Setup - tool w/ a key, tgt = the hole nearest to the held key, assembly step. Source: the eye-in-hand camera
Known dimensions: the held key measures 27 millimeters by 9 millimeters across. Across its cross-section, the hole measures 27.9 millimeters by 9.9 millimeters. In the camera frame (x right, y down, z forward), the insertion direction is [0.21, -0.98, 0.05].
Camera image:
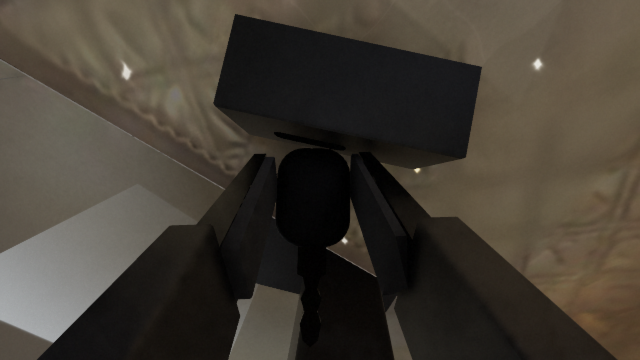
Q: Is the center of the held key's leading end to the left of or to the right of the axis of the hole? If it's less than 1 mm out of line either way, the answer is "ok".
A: Right

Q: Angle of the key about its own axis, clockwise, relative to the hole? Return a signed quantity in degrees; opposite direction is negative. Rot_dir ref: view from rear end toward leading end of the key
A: -1

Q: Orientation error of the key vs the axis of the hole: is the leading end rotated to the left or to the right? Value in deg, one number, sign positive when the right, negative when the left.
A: -10

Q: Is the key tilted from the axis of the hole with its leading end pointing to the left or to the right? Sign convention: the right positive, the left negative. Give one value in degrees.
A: -10

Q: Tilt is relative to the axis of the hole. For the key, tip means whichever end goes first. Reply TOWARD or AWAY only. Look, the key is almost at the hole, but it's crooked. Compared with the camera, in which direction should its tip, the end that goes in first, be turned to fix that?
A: TOWARD

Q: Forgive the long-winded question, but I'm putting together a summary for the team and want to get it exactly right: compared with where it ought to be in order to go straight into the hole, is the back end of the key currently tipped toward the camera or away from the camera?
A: Toward

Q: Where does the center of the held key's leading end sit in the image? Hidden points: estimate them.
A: [314, 149]

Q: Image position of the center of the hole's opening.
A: [310, 141]

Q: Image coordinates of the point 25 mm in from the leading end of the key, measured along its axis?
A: [312, 215]

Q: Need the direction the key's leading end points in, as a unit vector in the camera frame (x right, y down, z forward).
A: [0.02, -0.99, 0.14]

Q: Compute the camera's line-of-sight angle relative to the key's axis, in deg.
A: 74

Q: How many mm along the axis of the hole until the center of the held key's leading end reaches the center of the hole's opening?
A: 2.5 mm

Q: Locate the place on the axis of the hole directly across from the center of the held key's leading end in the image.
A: [308, 147]

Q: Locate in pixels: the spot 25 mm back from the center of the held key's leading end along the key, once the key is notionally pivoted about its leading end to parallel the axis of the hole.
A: [300, 213]
